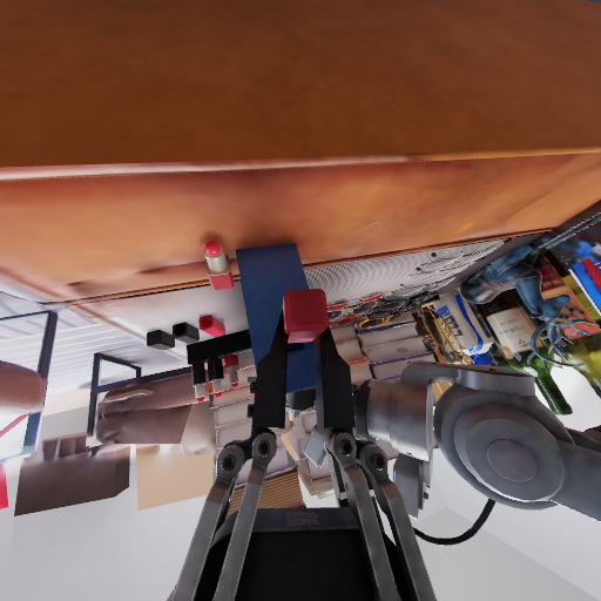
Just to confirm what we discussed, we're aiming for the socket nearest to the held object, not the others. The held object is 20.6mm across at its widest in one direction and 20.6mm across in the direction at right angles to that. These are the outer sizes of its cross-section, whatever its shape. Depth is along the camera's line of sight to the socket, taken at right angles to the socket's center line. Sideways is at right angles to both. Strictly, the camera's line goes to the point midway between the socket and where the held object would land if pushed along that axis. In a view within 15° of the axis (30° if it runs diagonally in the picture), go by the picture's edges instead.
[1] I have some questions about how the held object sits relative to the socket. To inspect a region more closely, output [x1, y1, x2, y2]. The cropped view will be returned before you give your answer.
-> [220, 280, 340, 400]
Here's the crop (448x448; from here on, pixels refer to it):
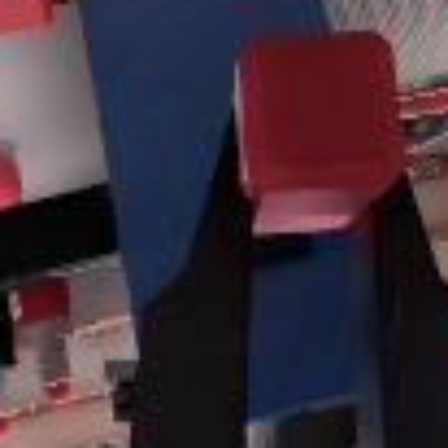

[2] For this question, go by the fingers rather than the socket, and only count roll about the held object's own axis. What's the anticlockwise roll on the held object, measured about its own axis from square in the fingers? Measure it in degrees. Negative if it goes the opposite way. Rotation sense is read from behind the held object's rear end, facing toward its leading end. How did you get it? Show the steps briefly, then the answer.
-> Across its leading end, its midline runs from [233, 177] to [347, 169]
Square in the fingers, that would run from [233, 170] to [347, 176]
So it's rolled about 7° anticlockwise
Answer: 7

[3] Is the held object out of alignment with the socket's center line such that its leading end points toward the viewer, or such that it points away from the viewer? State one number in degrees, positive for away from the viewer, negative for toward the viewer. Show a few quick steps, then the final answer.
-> If it were straight, the held object would be seen about 19° from end-on
It's seen about 12° from end-on
Its rear end leans 19 - 12 = 7° toward the viewer, so its leading end points away from the viewer
Answer: 7

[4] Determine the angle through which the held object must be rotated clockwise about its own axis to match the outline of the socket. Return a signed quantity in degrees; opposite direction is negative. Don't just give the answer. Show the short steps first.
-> Across its leading end, its midline runs from [233, 177] to [347, 169]
Matched to the socket, that would run from [234, 185] to [345, 161]
So it's rolled about 8° clockwise
Answer: -8
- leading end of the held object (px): [291, 173]
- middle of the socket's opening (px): [269, 213]
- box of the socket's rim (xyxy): [209, 156, 329, 274]
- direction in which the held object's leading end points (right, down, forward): [-0.10, 0.30, 0.95]

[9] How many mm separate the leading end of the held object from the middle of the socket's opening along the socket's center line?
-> Can't tell exactly at this size: about 15 to 33 mm. A closer look would help.
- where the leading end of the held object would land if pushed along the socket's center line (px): [271, 213]
